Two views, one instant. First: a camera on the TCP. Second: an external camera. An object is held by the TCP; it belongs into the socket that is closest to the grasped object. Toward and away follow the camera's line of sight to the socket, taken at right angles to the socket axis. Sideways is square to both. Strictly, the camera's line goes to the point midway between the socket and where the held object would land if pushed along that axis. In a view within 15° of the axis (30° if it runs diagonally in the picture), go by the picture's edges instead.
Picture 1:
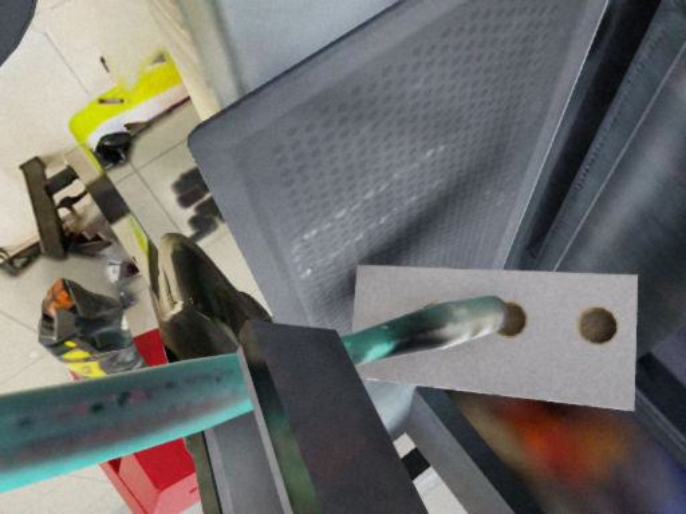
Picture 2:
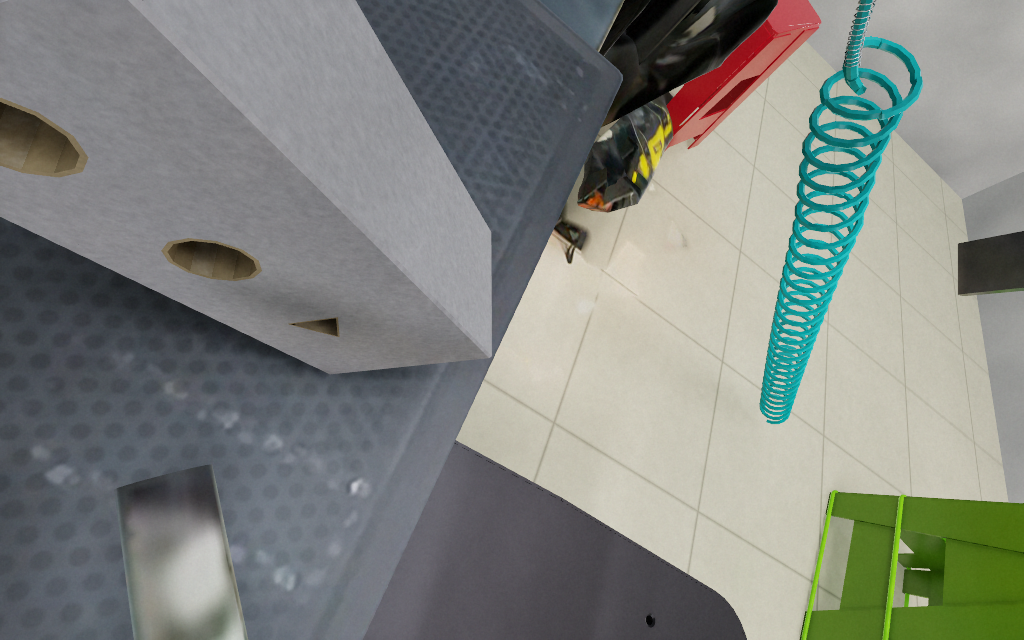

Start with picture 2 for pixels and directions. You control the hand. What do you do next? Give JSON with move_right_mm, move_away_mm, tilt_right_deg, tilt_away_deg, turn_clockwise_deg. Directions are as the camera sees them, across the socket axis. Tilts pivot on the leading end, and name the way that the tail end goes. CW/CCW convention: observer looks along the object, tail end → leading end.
{"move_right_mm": 0.3, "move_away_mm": 0.0, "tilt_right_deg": -18, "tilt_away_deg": -3, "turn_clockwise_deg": 0}
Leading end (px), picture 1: x=492, y=313
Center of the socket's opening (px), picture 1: x=508, y=319
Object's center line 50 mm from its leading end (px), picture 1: x=399, y=335
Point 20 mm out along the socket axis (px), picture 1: x=498, y=315
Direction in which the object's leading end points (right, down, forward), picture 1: [0.63, -0.04, 0.77]
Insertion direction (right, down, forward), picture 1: [0.40, 0.15, 0.90]
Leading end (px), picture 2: x=165, y=475
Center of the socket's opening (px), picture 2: x=213, y=261
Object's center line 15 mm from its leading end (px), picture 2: x=183, y=593
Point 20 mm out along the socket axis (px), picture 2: x=186, y=387
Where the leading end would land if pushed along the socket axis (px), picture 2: x=211, y=260
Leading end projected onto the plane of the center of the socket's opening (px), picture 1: x=508, y=318
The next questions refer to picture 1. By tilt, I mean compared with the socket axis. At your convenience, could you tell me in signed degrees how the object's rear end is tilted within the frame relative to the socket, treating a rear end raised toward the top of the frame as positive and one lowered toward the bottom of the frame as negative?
-9°
